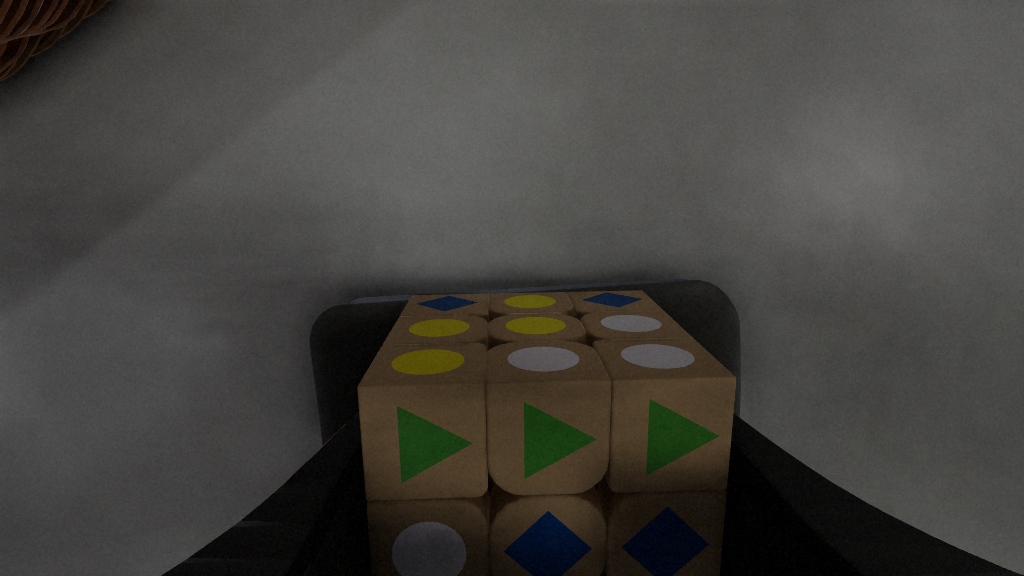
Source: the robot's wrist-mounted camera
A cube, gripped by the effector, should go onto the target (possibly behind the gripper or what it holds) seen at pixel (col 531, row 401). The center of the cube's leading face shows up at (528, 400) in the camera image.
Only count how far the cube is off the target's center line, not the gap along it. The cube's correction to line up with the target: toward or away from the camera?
Away
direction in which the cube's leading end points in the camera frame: [-0.03, -0.23, 0.97]
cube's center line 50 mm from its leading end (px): (546, 526)
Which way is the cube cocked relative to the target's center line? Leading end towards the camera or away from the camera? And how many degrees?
towards, 4.9°
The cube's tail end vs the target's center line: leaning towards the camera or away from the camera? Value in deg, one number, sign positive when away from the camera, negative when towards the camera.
4.9
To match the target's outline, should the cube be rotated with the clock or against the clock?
against
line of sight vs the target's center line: 19.9°
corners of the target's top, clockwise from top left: (309, 320), (738, 290), (740, 476), (332, 507)
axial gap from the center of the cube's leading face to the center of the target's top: 5.6 mm
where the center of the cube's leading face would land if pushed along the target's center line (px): (527, 392)
